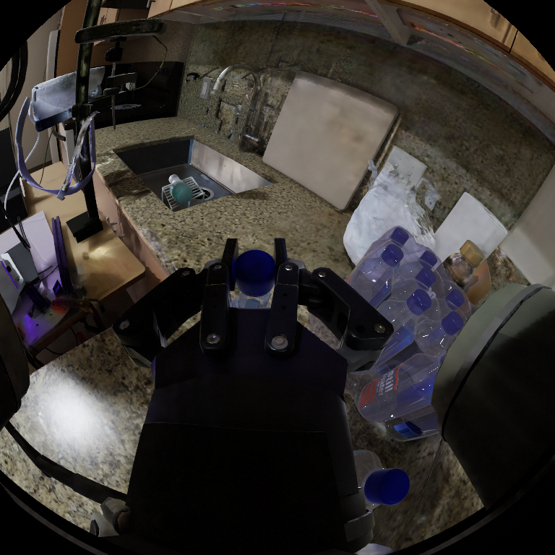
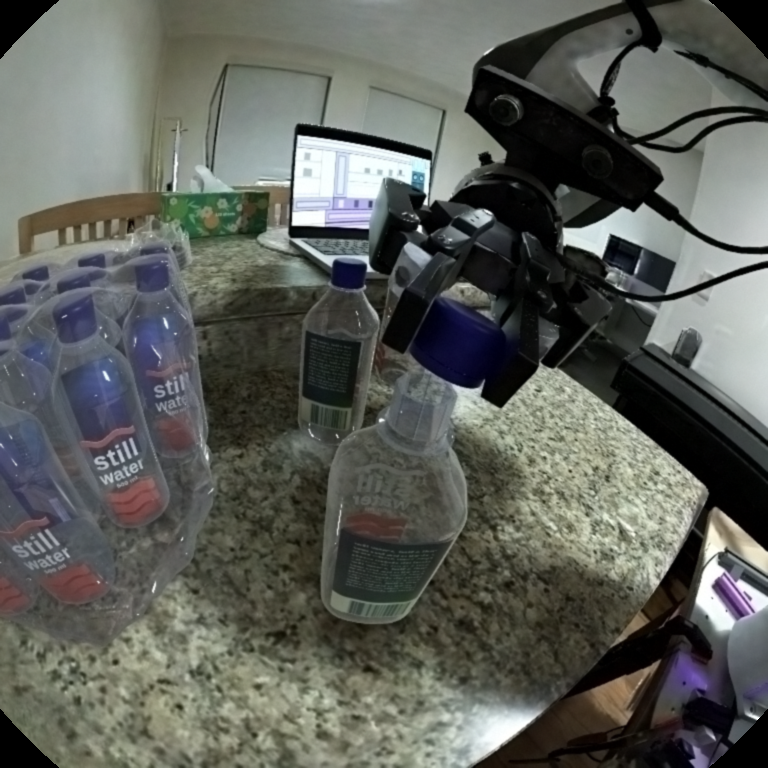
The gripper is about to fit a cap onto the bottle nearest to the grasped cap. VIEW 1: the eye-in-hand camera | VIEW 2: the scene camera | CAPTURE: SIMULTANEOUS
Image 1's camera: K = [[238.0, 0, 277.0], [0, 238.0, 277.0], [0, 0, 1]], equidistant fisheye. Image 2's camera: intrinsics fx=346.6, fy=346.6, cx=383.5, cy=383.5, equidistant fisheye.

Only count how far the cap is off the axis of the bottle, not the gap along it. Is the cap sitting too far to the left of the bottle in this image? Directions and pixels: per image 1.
Yes
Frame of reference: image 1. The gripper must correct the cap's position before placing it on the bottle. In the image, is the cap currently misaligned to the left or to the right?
To the left
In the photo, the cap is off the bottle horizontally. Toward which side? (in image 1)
The left side
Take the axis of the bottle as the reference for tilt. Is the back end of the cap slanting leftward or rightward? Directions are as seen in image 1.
It slants leftward.
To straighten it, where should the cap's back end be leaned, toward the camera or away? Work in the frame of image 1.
It should be leaned away from the camera.
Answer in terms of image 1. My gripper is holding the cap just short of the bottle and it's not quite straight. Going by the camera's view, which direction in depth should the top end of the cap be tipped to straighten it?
Away from the camera
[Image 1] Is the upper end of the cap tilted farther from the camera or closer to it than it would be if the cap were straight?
closer
